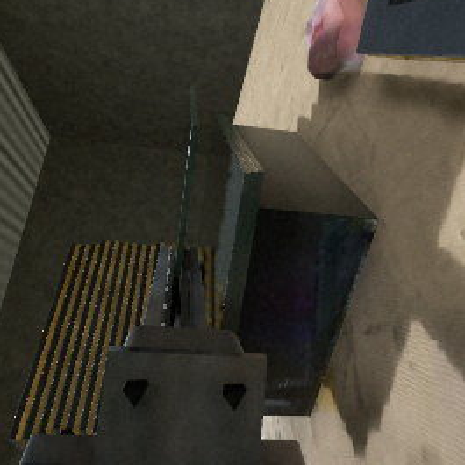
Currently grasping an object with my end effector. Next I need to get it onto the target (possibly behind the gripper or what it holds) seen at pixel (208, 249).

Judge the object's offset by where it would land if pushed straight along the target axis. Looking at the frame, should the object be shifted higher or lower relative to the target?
Lower
